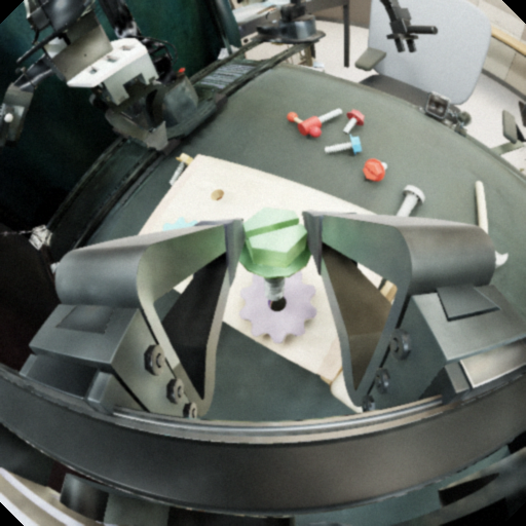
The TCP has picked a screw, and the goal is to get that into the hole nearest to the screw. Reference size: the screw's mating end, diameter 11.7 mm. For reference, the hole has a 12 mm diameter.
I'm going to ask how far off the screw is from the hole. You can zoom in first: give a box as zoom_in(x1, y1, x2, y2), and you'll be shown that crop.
zoom_in(220, 240, 330, 350)
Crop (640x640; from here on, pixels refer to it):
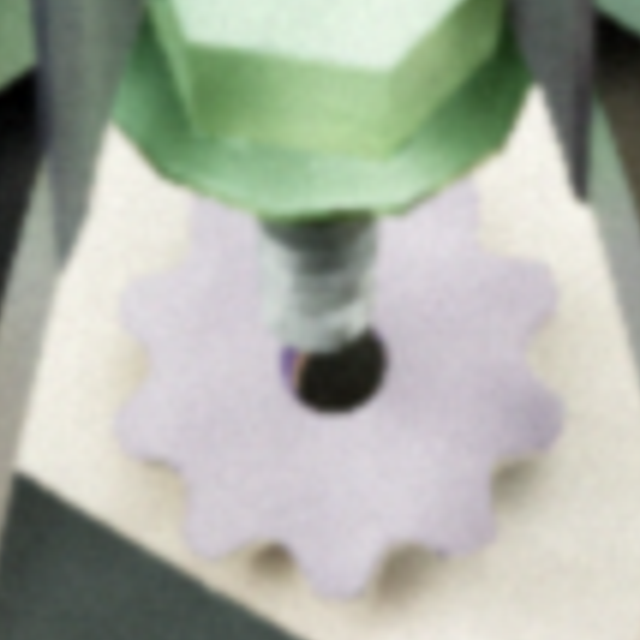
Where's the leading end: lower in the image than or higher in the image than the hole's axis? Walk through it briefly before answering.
Leading end at (312, 310), hole at (333, 361)
Gap along the axis ≈ 12.0 mm
Pushed straight in, it lands at (327, 333)
Its miss has a component of 28.6 px toward the top of the picture
Scale that way ≈ 8.69 px/mm
Offset = 28.6 / 8.69 = 3.3 mm
So: Higher
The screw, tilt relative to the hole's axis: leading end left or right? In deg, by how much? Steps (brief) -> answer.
Leading end at (312, 310)
30 mm back along its center line: (312, 147)
If it were straight, that would be at (261, 232)
The difference has a component of 49.3 px right
At about 11.51 px/mm, that's 49.3 / 11.51 = 4.3 mm
Its rear end leans asin(4.3 / 30) = 8° that way, so its leading end points left
So: Left, 8 degrees
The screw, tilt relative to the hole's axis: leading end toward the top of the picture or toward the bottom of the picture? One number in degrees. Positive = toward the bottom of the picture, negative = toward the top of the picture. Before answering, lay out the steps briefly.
Leading end at (312, 310)
30 mm back along its center line: (312, 147)
If it were straight, that would be at (261, 232)
The difference has a component of 87.0 px toward the top of the picture
At about 11.08 px/mm, that's 87.0 / 11.08 = 7.9 mm
Its rear end leans asin(7.9 / 30) = 15° that way, so its leading end points toward the bottom of the picture
So: +15
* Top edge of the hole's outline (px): (332, 309)
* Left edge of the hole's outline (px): (280, 363)
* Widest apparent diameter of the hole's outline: 107 px
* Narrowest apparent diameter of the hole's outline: 103 px
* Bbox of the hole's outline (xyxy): [281, 309, 386, 414]
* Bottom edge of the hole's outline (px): (334, 414)
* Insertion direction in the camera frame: [0.19, 0.34, 0.92]
